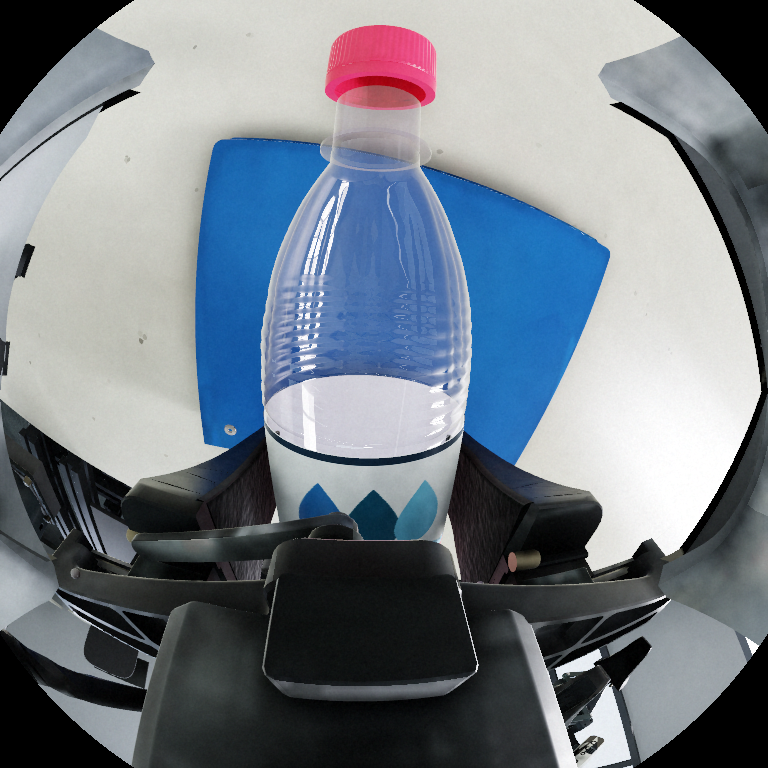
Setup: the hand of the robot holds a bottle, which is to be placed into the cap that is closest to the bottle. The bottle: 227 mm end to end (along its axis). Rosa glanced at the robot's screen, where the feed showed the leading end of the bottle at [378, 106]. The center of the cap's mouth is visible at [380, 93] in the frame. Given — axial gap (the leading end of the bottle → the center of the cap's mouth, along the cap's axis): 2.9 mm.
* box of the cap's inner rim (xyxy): [334, 75, 425, 107]
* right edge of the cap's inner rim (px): [425, 97]
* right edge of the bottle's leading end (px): [420, 110]
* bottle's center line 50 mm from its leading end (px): [369, 259]
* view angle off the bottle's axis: 58.5 degrees
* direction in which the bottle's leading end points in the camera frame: [0.05, -0.95, -0.32]
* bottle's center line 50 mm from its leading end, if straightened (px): [369, 258]
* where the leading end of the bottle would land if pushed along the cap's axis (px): [379, 98]
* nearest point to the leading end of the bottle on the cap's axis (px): [379, 101]

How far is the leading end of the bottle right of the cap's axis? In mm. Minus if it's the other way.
0

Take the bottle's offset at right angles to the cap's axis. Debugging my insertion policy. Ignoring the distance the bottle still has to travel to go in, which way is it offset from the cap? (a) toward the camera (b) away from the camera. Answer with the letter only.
b

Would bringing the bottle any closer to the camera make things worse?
No

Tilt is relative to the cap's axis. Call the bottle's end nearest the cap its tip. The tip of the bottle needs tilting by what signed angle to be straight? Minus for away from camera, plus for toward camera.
+10.7°

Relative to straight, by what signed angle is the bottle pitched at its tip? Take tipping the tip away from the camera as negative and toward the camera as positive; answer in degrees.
-10.7°
